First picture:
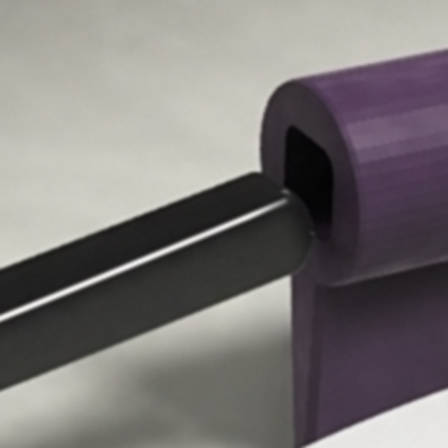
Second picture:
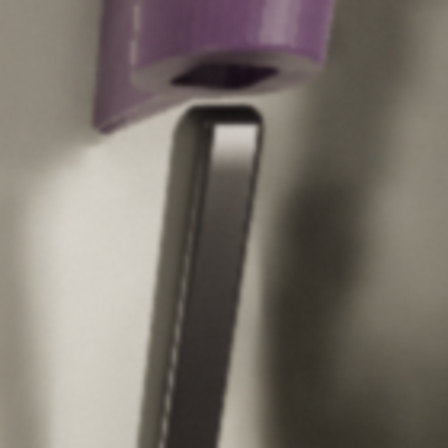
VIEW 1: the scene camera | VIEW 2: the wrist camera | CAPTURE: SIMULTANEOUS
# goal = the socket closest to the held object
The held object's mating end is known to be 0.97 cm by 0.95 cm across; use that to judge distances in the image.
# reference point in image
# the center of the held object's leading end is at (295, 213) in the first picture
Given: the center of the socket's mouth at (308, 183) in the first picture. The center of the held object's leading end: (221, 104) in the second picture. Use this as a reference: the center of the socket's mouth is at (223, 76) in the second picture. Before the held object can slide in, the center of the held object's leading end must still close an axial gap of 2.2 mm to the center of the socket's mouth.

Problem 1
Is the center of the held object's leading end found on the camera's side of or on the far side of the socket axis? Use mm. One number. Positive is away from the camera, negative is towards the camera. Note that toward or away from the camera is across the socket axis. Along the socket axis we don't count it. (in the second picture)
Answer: 2.8
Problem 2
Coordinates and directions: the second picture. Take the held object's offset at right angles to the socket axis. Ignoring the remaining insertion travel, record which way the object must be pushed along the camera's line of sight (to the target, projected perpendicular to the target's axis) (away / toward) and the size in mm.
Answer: Toward, 2.8 mm
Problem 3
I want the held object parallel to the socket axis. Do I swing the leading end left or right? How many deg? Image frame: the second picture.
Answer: 0.6° left
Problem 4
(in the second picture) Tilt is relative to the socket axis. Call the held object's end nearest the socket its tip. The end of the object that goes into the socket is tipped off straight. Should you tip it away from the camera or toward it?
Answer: away
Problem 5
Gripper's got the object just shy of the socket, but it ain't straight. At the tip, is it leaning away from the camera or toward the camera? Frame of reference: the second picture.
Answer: Toward
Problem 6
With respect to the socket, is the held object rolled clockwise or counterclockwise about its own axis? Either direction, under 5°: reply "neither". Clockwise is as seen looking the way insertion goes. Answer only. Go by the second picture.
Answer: neither
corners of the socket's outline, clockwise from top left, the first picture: (285, 118), (334, 157), (331, 249), (283, 209)
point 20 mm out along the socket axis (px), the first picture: (136, 220)
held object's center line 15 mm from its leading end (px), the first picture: (172, 261)
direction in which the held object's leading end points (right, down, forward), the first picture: [0.85, -0.33, 0.41]
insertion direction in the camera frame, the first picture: [0.88, -0.19, 0.43]
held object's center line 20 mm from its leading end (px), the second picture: (197, 282)
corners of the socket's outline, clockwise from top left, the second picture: (162, 84), (206, 61), (288, 69), (239, 91)
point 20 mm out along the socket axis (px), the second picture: (200, 262)
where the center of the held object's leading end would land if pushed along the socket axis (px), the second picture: (224, 82)
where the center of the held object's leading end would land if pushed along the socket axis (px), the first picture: (314, 209)
